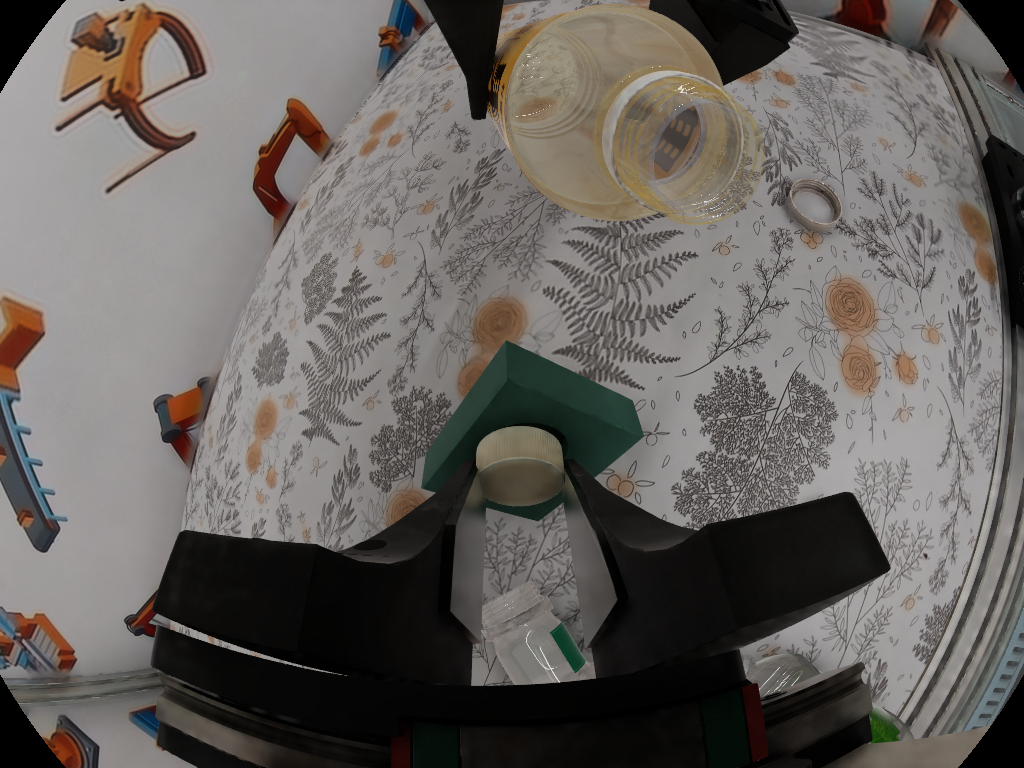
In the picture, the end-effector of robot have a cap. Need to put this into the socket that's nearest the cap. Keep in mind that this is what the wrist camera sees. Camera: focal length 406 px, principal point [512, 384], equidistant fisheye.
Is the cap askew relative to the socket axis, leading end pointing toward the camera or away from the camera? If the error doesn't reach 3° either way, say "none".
none

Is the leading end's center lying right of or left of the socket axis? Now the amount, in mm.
left, 3 mm

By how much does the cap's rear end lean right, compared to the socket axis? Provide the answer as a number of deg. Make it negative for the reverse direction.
-1

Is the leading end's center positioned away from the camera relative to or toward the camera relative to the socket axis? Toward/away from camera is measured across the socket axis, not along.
toward

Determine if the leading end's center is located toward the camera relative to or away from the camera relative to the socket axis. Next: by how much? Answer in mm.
toward, 4 mm

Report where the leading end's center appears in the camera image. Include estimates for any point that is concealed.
[519, 453]

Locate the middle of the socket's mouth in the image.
[526, 450]

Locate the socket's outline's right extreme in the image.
[568, 448]

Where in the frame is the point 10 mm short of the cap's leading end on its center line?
[520, 476]

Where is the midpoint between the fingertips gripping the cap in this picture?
[519, 455]

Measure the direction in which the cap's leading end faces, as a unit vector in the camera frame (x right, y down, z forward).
[-0.01, -0.68, 0.73]

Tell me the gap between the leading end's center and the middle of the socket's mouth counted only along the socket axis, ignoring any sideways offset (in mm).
5 mm

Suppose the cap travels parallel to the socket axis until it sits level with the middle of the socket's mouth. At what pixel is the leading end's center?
[518, 443]
